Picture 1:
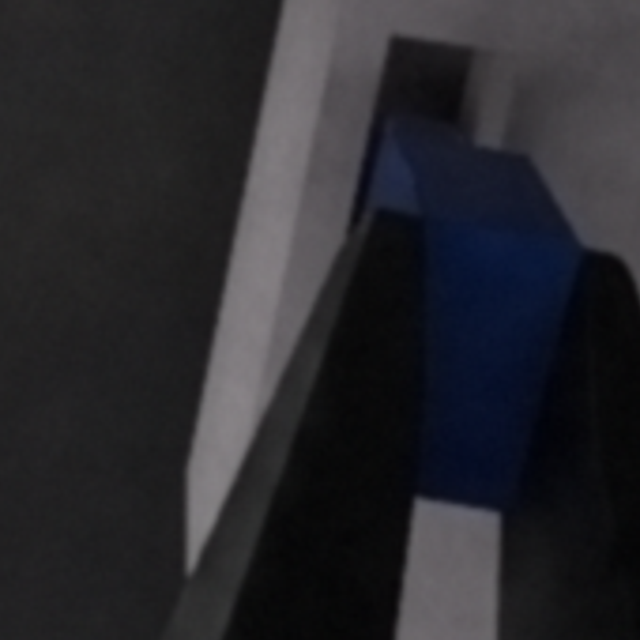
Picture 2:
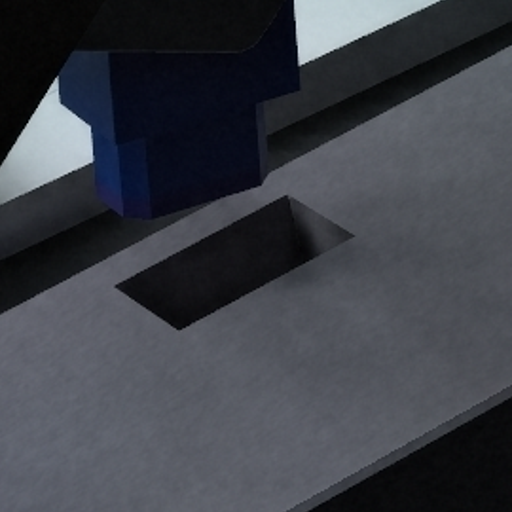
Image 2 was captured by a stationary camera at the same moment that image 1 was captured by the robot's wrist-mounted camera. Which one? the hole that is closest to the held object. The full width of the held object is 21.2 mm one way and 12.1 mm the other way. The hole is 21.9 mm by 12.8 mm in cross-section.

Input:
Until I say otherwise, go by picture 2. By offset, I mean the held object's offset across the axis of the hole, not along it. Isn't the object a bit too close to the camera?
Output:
No

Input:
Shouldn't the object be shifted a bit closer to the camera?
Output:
Yes

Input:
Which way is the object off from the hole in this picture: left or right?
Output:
left

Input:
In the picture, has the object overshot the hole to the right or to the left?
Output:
It has overshot to the left.

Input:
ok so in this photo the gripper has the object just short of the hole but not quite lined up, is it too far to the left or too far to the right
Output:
too far to the left

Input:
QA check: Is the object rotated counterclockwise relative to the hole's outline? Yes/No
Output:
No

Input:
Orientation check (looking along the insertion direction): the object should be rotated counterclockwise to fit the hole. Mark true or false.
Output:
True

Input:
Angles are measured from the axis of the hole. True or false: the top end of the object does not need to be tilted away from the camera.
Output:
True

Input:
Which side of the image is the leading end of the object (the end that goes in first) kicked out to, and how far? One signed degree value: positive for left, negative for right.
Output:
8.8°
